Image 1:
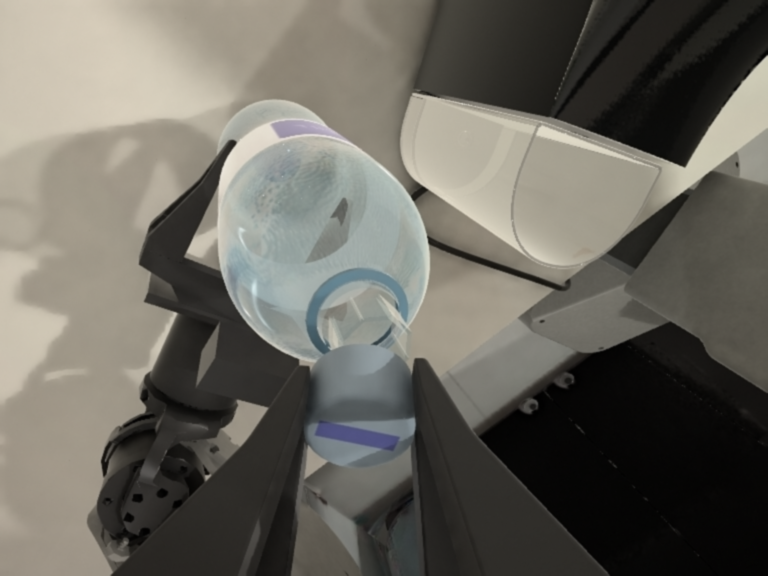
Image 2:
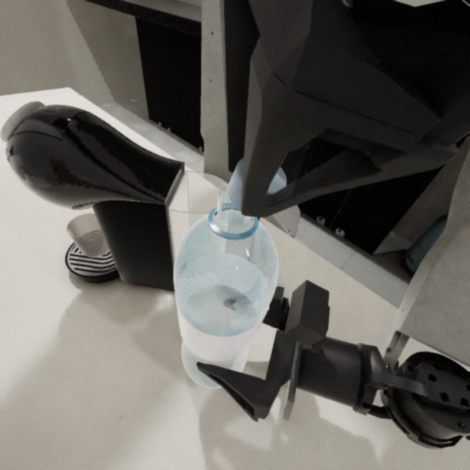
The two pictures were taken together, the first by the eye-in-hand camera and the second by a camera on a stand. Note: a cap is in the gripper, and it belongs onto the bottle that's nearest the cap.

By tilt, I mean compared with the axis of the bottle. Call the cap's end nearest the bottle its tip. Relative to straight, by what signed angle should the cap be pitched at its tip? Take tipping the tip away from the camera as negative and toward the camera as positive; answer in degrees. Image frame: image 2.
+12°
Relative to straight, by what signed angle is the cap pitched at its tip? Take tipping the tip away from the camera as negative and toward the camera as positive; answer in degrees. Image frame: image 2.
-12°
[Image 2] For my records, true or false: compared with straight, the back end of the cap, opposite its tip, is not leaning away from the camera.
True
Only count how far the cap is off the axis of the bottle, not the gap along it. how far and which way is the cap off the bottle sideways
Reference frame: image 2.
8.3 mm right
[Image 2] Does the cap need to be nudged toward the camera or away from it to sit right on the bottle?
Away from it
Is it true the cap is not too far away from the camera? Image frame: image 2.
Yes
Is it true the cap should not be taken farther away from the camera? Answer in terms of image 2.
No
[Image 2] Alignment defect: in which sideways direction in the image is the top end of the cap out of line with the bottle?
Right
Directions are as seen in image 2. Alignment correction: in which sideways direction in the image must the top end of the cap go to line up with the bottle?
Left
